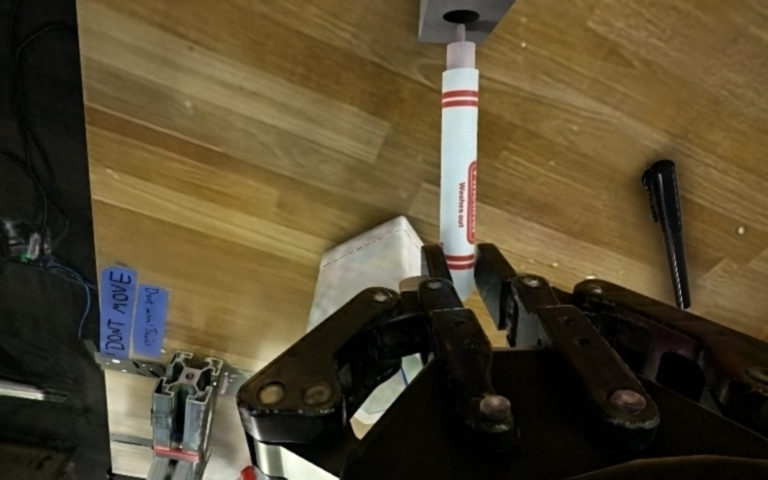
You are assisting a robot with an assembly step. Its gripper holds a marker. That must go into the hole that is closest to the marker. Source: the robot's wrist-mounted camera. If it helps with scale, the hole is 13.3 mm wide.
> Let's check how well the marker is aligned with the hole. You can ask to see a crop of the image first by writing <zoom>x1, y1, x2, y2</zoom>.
<zoom>400, 0, 540, 140</zoom>
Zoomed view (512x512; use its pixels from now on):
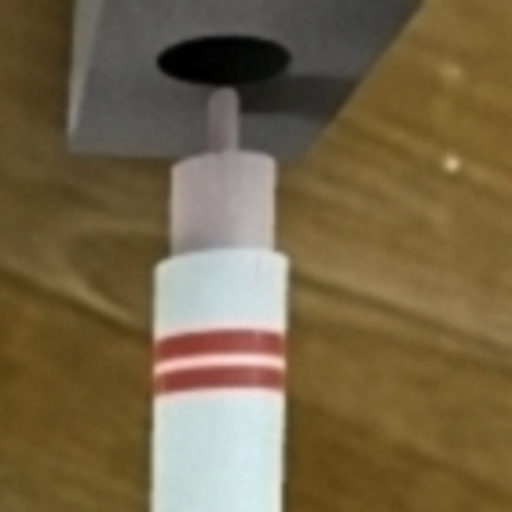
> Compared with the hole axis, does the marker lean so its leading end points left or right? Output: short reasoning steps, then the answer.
Leading end at x=224, y=87
30 mm back along its center line: x=218, y=385
If it were straight, that would be at x=201, y=385
The difference has a component of 17.3 px right
At about 9.21 px/mm, that's 17.3 / 9.21 = 1.9 mm
Its back end leans asin(1.9 / 30) = 4° that way, so its leading end points left
Answer: left
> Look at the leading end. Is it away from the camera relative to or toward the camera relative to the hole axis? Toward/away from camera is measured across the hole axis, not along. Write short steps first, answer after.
Leading end at x=224, y=87, hole at x=223, y=61
Gap along the axis ≈ 0.0 mm
Pushed straight in, it lands at x=224, y=87
Its miss has a component of 25.9 px away from the camera
Scale that way ≈ 3.55 px/mm
Offset = 25.9 / 3.55 = 7.3 mm
Answer: away
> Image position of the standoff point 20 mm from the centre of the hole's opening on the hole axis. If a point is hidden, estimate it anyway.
x=207, y=273
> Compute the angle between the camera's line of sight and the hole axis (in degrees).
71
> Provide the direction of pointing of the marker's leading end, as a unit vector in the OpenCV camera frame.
[-0.02, -0.98, -0.20]
